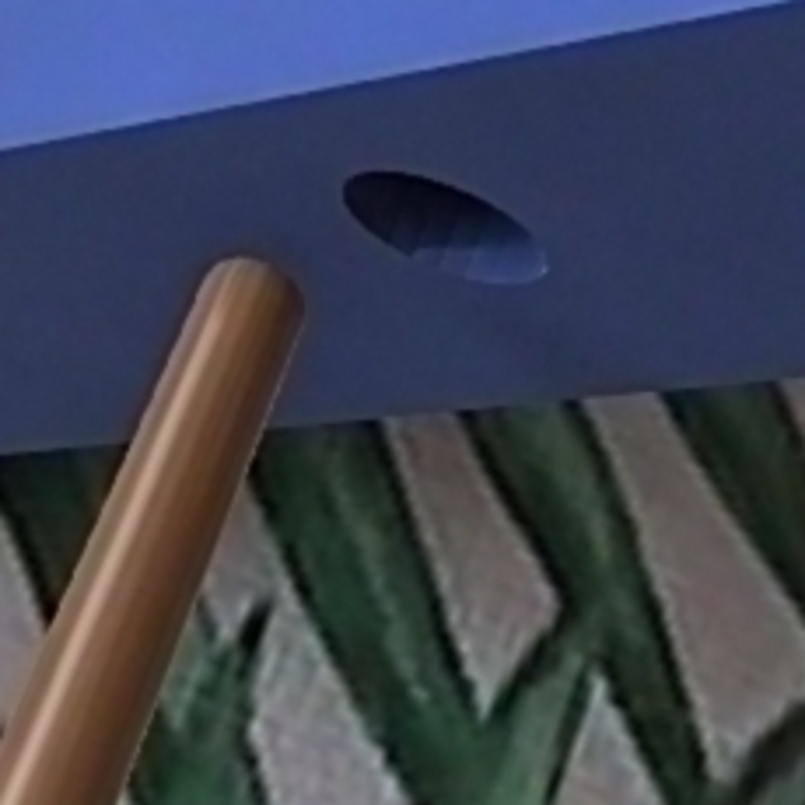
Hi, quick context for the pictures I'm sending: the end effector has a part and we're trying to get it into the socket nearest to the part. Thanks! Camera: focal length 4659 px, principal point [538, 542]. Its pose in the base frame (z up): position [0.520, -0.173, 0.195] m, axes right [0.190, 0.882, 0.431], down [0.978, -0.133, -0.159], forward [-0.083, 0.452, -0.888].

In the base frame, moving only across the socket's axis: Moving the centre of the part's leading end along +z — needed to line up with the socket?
yes

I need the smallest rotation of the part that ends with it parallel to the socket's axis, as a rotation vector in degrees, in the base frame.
[-1, -1, -1]

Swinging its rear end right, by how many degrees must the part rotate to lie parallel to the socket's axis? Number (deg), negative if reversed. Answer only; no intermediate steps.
0

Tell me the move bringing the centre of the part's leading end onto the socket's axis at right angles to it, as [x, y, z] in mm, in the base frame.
[2.7, 3.9, 1.6]

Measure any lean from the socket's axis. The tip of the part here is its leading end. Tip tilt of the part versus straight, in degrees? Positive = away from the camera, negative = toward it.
-2°

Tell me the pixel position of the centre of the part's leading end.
[266, 272]

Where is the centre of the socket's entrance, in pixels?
[444, 228]

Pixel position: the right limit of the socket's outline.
[545, 271]

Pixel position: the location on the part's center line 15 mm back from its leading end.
[99, 674]

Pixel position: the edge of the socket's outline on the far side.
[427, 265]

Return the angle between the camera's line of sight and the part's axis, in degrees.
71°

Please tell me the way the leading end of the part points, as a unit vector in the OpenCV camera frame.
[0.34, -0.89, 0.30]

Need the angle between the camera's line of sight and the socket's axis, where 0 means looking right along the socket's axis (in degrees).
68°

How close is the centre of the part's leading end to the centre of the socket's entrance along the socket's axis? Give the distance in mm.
4 mm

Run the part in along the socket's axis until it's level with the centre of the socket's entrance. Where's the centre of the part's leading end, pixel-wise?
[308, 173]
